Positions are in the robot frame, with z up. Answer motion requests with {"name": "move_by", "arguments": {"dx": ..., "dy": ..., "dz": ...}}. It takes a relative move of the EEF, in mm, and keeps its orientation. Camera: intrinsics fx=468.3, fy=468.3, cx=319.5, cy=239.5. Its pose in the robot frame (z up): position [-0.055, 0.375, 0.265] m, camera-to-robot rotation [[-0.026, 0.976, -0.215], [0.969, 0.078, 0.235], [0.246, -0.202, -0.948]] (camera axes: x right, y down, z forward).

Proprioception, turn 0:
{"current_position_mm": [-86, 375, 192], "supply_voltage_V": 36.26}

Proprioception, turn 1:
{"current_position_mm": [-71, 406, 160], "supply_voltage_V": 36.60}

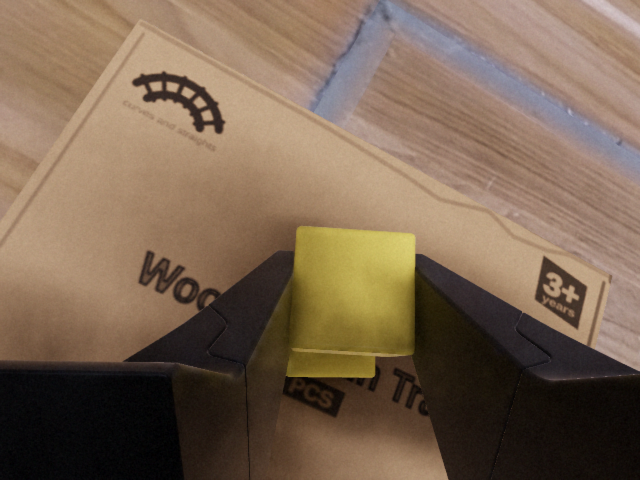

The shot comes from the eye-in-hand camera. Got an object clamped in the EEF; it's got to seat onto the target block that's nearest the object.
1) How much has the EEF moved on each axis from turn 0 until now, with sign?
[15, 31, -32]
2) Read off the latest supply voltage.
36.60 V
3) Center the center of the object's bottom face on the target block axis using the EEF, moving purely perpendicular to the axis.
{"name": "move_by", "arguments": {"dx": 6, "dy": 1, "dz": 0}}
